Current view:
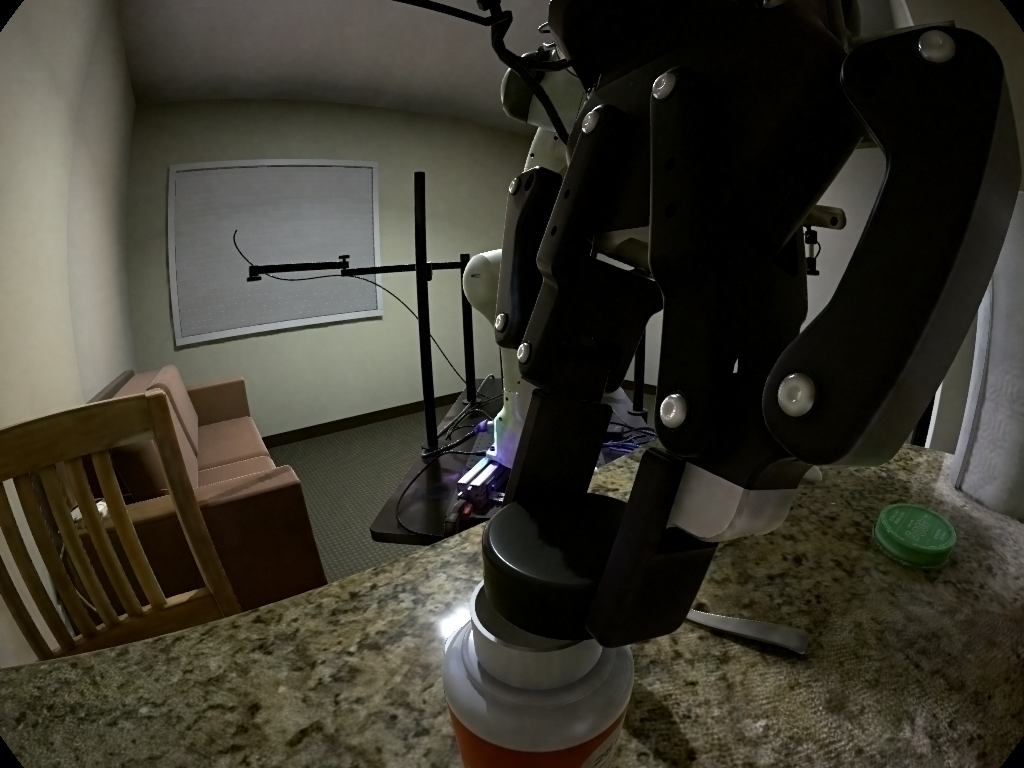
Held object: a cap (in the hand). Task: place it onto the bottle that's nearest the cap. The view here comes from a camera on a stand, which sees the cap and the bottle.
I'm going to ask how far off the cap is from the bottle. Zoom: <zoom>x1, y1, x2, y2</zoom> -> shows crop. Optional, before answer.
<zoom>380, 408, 740, 768</zoom>
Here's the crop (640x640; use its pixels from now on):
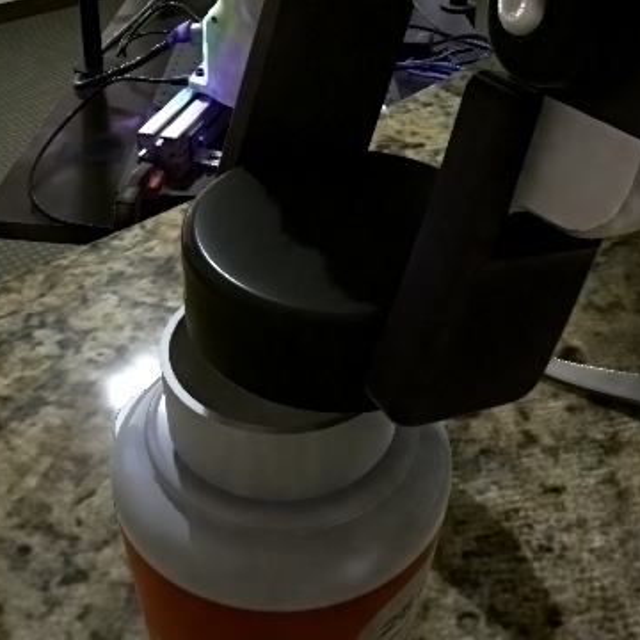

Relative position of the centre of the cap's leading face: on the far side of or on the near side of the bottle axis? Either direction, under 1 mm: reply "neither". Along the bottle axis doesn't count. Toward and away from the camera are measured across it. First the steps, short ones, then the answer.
Leading end at [337, 307], bottle at [281, 344]
Gap along the axis ≈ 2.9 mm
Pushed straight on, it lands at [337, 323]
Its miss has a component of 22.1 px to the far side
Scale that way ≈ 4.95 px/mm
Offset = 22.1 / 4.95 = 4.5 mm
Final answer: far side

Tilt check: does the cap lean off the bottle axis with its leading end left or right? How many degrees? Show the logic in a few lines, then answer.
Leading end at [337, 307]
10 mm back along its center line: [342, 246]
If it were straight, that would be at [340, 247]
The difference has a component of 2.0 px right
At about 8.01 px/mm, that's 2.0 / 8.01 = 0.2 mm
Its tail end leans asin(0.2 / 10) = 1° that way, so its leading end points left
Final answer: left, 1°

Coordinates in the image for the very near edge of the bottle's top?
[274, 435]

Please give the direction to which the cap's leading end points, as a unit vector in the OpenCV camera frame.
[0.01, 0.97, 0.23]
